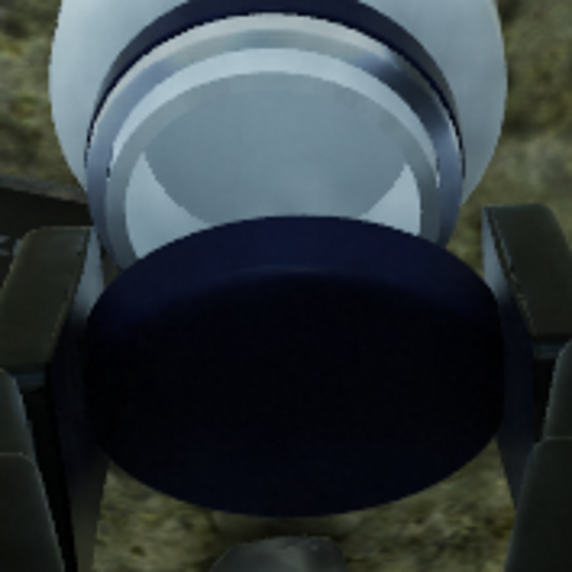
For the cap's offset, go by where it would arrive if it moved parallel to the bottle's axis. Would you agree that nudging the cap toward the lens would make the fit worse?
No

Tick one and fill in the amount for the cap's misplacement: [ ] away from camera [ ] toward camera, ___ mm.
Away from camera, 2.8 mm

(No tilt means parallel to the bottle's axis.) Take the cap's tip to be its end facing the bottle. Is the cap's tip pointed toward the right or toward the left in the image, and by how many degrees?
Toward the left, 3°

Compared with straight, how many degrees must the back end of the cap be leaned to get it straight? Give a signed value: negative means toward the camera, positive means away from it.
-14°

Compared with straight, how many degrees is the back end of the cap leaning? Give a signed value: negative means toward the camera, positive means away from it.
+14°

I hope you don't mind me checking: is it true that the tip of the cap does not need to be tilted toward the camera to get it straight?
Yes

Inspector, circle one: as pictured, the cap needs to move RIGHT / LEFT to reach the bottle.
Left

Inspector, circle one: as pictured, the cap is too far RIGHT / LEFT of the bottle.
Right

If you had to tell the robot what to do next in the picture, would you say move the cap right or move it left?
I'd say move it left.
